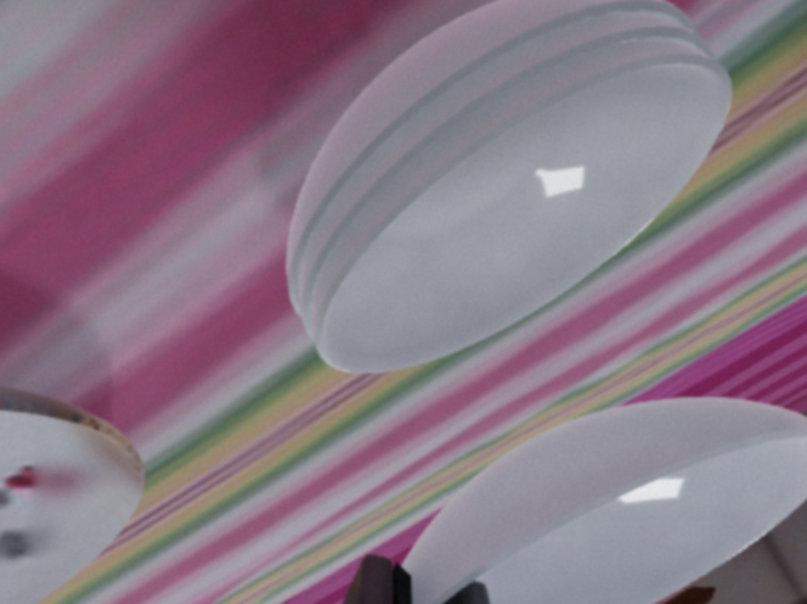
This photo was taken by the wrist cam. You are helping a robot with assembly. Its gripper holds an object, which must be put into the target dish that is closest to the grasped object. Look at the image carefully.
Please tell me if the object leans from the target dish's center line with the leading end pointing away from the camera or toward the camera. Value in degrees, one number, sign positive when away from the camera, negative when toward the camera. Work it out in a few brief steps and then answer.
If it were straight, the object would be seen about 83° from end-on
It's seen about 70° from end-on
Its tail end leans 83 - 70 = 13° toward the camera, so its leading end points away from the camera
Answer: 13
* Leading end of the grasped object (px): (546, 481)
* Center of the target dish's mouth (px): (518, 244)
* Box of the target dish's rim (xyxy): [326, 69, 720, 368]
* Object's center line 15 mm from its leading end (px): (589, 558)
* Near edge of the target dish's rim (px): (479, 149)
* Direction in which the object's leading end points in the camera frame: [-0.39, -0.84, 0.38]
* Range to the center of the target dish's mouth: 15.8 cm
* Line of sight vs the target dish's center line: 70°
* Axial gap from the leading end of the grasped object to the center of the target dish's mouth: 38.2 mm
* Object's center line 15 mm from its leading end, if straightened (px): (591, 560)
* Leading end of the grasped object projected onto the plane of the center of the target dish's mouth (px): (437, 294)
